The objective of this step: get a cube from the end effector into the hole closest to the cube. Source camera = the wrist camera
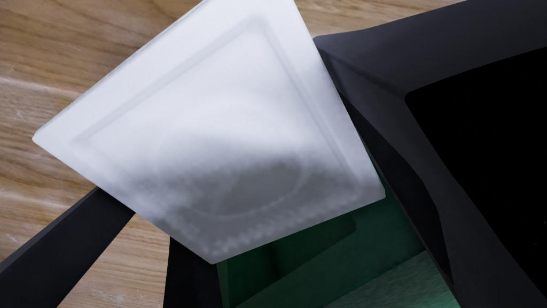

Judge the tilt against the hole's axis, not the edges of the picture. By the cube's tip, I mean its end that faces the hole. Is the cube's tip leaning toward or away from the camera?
It's leaning away from the camera.
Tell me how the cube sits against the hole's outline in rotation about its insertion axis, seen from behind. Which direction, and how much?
Clockwise, 7.2 degrees
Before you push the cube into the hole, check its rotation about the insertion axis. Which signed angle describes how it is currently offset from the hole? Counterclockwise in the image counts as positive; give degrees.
-7.2°
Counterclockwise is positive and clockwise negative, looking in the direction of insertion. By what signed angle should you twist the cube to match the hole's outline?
+7.2°
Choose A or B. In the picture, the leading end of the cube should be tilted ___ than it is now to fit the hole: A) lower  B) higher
B
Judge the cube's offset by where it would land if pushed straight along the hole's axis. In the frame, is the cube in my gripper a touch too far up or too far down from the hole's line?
up
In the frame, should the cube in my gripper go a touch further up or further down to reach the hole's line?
down
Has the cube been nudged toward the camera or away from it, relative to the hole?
Toward it
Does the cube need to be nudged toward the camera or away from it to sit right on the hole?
Away from it
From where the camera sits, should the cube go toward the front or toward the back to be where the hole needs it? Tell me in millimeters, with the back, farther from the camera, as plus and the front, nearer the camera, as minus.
+11.3 mm
